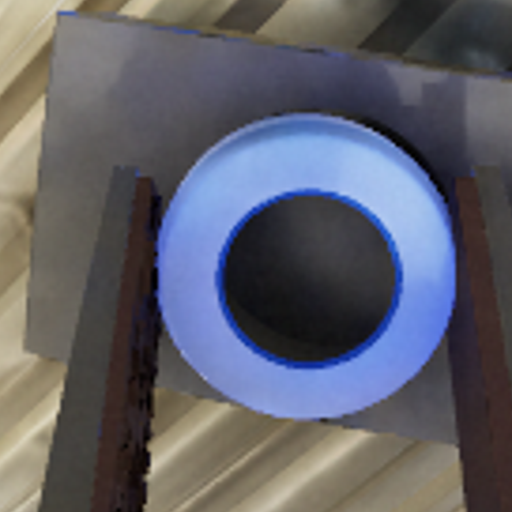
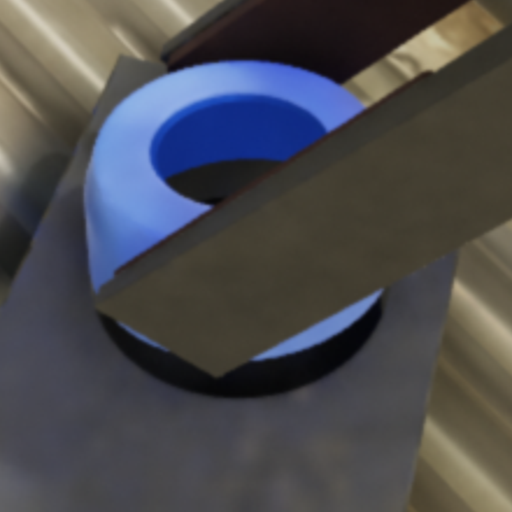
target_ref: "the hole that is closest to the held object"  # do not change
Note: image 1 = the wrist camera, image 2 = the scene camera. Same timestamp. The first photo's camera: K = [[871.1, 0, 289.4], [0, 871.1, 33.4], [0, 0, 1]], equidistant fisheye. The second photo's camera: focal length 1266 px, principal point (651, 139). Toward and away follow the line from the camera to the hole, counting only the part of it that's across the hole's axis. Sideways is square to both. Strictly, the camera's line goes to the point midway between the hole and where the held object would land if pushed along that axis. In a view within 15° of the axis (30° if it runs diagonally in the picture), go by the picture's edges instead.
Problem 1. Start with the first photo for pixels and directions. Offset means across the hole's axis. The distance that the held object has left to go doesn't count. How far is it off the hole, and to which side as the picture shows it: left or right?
1 mm to the left
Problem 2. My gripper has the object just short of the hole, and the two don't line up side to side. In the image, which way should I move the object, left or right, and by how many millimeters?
Right, 1 mm
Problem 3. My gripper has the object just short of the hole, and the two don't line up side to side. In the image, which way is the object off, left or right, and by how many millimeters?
Left, 1 mm
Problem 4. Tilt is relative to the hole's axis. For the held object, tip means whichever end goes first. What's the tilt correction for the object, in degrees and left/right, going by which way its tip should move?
6.4° right
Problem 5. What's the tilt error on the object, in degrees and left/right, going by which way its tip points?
6.4° left
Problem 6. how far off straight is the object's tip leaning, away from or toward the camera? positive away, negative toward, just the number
+9.7°
